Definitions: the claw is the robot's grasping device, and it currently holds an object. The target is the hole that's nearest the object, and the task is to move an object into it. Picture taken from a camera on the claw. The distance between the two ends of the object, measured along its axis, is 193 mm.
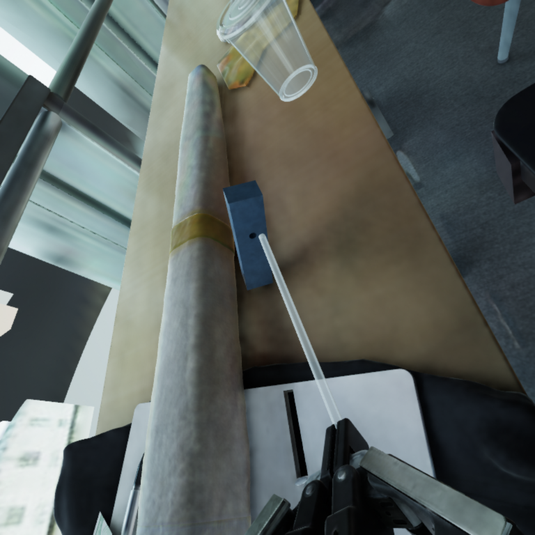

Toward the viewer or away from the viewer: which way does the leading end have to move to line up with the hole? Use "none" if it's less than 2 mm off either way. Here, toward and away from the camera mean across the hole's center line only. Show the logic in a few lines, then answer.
Leading end at (261, 236), hole at (252, 235)
Gap along the axis ≈ 1.2 mm
Pushed straight in, it lands at (261, 235)
Its miss has a component of 3.0 px away from the viewer
Scale that way ≈ 0.83 px/mm
Offset = 3.0 / 0.83 = 3.6 mm
=> Toward

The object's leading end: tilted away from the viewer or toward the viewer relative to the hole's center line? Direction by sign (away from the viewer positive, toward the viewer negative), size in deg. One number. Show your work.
If it were straight, the object would be seen about 44° from end-on
It's seen about 44° from end-on
Its back end leans 44 - 44 = 0°
=> 0

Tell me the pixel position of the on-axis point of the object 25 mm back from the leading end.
(269, 255)

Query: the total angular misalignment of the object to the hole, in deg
1 degree
